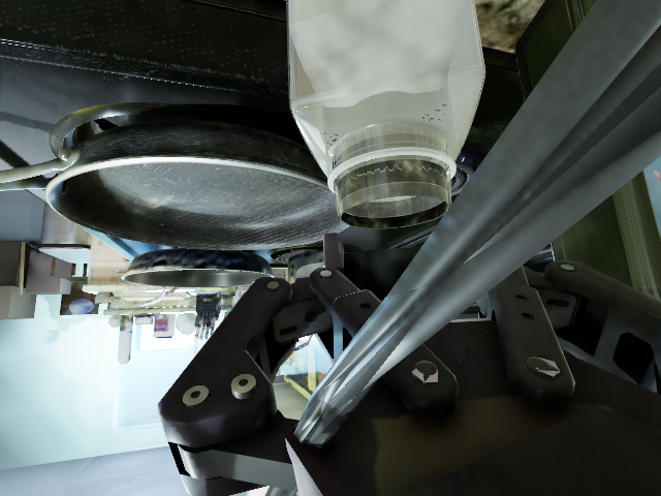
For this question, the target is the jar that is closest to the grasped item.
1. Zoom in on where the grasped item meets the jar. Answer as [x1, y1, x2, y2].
[310, 130, 550, 370]
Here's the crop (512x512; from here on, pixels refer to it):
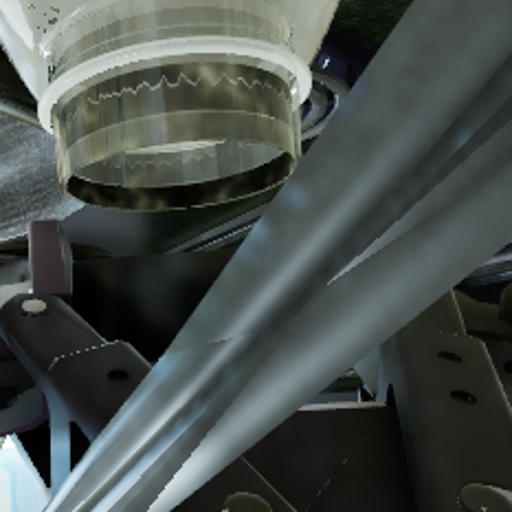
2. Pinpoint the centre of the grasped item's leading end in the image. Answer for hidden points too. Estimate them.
(186, 260)
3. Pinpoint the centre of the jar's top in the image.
(177, 180)
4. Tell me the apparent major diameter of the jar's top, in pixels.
243
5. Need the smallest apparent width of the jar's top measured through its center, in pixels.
69
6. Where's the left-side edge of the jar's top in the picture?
(60, 192)
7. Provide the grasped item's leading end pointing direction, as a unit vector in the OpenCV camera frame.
[-0.04, -1.00, 0.08]
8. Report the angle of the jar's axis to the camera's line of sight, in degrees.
74
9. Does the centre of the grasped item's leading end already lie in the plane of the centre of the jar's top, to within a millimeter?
No
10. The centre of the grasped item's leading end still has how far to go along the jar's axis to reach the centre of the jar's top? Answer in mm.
15.3 mm
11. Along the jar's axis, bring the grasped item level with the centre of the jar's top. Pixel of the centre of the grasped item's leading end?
(179, 190)
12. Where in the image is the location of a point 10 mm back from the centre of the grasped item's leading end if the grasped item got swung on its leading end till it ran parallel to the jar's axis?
(190, 307)
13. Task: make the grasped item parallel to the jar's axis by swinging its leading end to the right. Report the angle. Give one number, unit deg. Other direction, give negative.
-2
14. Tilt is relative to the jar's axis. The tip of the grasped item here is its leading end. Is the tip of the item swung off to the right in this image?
Yes.
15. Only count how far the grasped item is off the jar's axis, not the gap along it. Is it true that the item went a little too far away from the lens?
Yes
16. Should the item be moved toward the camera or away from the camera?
toward the camera
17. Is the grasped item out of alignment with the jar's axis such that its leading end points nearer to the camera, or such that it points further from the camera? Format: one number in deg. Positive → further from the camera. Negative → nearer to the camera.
-7
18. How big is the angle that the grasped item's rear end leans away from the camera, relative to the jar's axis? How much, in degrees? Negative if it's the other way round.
7
